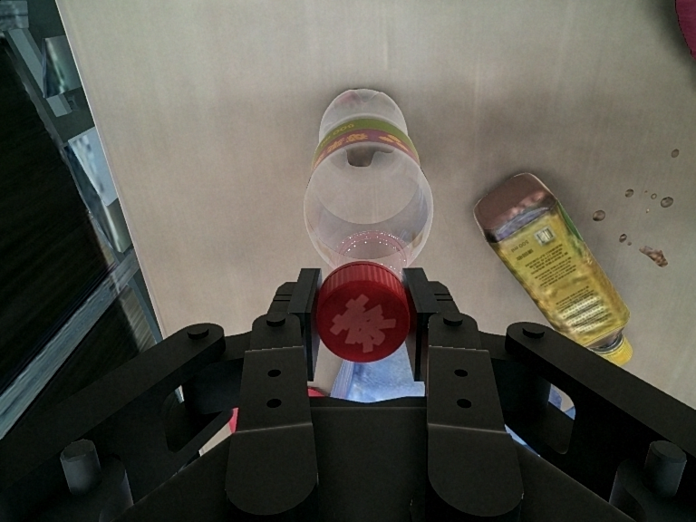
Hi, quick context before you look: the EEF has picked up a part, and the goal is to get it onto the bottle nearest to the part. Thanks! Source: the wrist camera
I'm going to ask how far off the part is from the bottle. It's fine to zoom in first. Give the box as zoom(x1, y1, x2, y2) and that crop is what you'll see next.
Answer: zoom(270, 220, 420, 370)
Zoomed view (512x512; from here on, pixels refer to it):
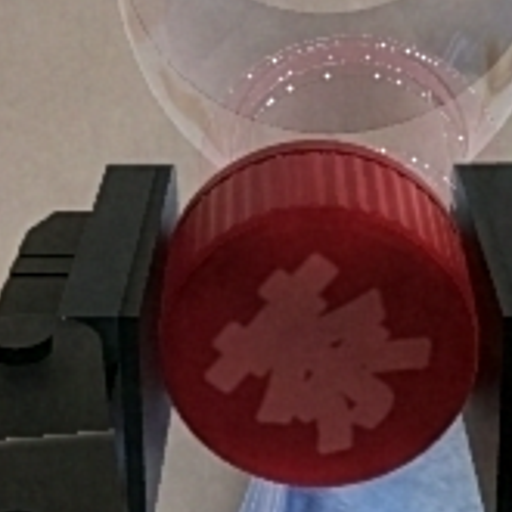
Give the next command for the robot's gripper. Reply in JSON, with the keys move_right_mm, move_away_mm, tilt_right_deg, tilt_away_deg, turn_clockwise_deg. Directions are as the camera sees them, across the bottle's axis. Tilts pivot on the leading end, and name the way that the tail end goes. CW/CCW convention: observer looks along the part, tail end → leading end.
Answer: {"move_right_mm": 4.1, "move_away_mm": 0.3, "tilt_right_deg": -1, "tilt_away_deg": 9, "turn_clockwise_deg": 0}
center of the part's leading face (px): (315, 277)
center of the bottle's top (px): (355, 250)
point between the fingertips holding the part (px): (314, 277)
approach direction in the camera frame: [0.02, -0.51, 0.86]
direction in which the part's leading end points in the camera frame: [0.01, -0.37, 0.93]
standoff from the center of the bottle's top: 5 mm
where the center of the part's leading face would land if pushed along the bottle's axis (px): (314, 249)
